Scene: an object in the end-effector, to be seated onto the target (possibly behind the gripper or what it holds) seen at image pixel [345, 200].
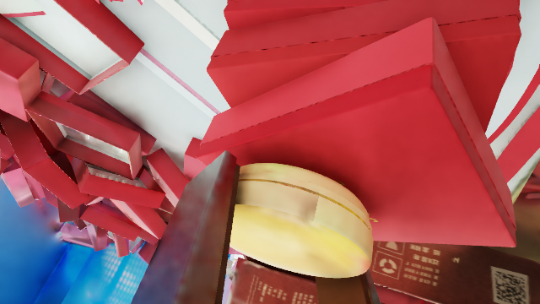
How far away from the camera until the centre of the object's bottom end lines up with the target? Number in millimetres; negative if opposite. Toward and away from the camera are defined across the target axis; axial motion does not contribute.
1.4

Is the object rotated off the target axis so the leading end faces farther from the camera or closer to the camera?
farther

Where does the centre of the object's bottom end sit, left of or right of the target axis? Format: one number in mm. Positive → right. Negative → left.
-19.3

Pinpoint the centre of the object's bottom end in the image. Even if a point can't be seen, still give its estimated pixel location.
[292, 204]

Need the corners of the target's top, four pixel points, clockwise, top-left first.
[193, 158], [432, 85], [518, 249], [316, 238]

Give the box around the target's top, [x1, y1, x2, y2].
[193, 85, 518, 249]

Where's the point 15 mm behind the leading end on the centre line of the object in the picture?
[282, 242]

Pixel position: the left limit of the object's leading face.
[225, 188]

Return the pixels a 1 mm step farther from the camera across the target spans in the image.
1.1

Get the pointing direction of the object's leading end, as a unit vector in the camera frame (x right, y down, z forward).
[0.28, -0.78, 0.56]

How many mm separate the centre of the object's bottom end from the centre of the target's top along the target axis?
7.3 mm

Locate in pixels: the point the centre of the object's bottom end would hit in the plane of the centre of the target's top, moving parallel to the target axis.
[296, 187]

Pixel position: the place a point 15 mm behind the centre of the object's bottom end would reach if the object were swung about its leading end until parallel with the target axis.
[282, 243]

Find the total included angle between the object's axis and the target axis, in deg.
5°
